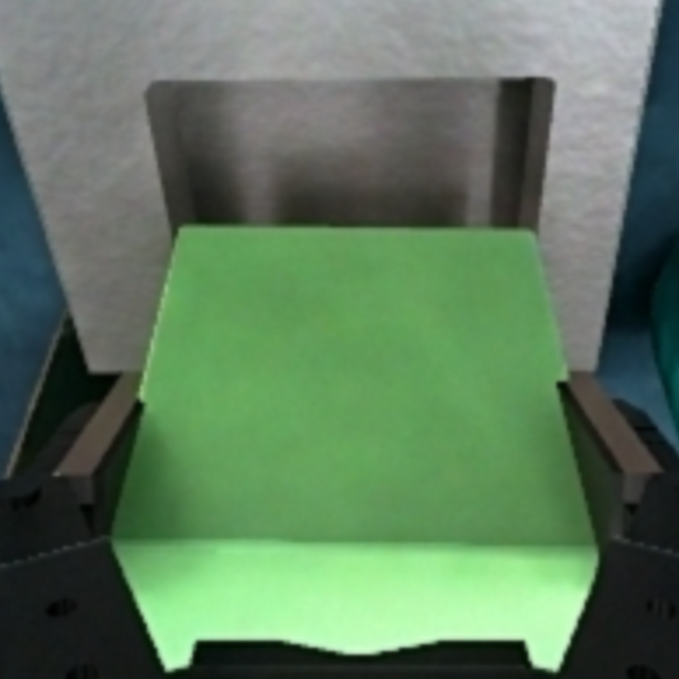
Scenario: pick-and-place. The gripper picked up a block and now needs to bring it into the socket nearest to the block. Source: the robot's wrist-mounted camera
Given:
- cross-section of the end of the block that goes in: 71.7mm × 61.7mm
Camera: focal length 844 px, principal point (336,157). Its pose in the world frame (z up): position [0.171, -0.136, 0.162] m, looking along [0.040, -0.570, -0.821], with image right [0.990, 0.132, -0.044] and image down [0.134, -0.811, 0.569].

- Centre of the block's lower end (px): (353,326)
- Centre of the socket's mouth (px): (351,220)
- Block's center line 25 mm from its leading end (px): (349,423)
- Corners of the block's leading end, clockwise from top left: (175,219), (533,226), (503,416), (209,407)
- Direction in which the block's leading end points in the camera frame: [0.05, -0.60, 0.80]
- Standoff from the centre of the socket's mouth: 3.8 mm
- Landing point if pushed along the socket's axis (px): (354,314)
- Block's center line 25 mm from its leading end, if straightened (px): (350,420)
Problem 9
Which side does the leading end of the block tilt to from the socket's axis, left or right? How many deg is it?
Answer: 0°
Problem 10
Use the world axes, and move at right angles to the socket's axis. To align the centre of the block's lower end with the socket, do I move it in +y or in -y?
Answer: +y
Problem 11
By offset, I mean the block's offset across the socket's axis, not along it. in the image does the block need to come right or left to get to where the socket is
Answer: left
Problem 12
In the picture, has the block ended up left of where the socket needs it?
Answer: No
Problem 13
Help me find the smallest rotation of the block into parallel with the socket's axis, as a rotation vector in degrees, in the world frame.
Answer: [-2, 0, 0]
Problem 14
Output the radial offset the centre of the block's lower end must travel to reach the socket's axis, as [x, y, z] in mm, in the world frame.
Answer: [-4.5, 26.4, 0.0]
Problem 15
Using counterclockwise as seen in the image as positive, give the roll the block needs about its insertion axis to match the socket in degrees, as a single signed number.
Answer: 2
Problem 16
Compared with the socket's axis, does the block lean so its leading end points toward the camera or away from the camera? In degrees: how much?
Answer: Toward, 2°
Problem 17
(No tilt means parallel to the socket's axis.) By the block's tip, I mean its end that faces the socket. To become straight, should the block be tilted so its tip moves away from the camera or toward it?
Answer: It should be tilted so its tip moves away from the camera.
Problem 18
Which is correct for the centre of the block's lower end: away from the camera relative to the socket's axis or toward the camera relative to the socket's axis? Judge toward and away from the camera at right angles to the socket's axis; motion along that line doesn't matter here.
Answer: Away
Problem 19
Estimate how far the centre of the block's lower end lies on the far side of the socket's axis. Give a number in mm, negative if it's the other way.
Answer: 26.7
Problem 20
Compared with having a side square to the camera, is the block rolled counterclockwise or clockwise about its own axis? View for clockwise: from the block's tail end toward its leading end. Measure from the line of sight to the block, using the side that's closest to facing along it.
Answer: Counterclockwise
